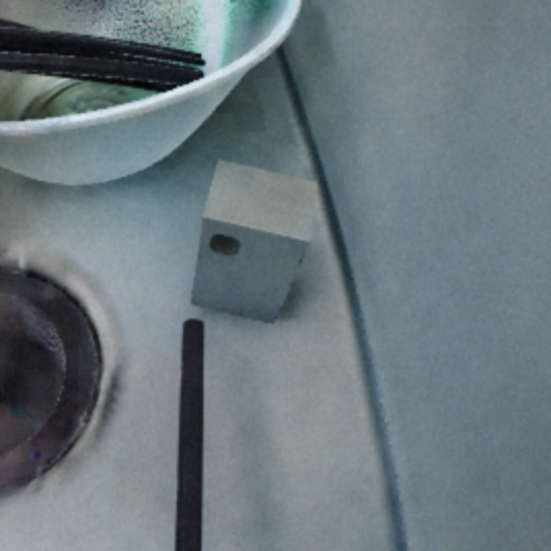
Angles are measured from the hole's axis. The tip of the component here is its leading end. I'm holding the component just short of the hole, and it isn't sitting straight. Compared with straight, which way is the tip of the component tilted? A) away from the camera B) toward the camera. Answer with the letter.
A
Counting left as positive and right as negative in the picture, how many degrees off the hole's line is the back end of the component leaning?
-11°
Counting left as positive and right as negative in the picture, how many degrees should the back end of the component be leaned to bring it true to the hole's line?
11°
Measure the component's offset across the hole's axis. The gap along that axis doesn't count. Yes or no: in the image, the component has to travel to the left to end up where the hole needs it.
No
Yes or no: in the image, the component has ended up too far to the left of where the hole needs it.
Yes
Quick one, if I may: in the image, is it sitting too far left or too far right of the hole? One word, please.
left
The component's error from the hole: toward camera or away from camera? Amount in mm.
Away from camera, 10.0 mm.
